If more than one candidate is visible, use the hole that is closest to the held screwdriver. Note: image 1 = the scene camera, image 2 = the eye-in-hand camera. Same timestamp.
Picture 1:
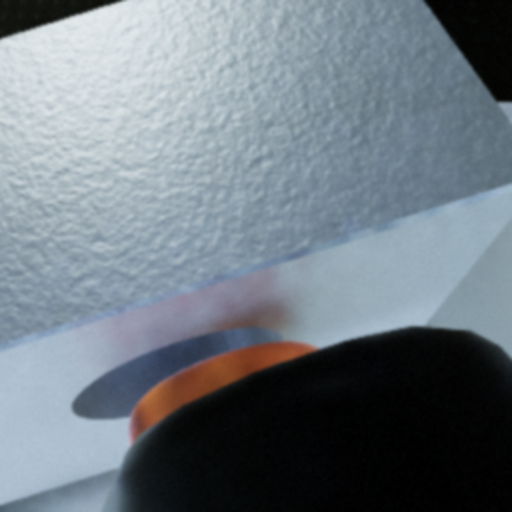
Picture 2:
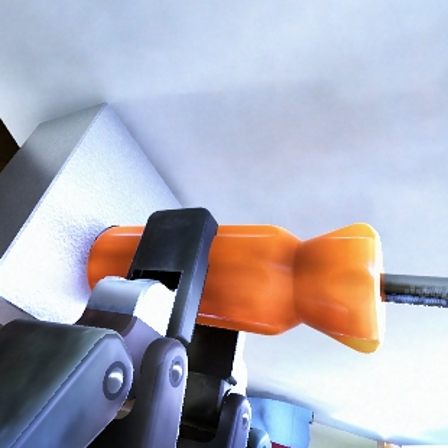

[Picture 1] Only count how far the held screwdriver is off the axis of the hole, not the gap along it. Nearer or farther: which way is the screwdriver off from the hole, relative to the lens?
Nearer
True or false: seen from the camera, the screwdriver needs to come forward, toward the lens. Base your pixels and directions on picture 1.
False
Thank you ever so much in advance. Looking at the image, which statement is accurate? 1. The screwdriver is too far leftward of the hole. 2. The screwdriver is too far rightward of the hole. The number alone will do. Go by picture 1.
2
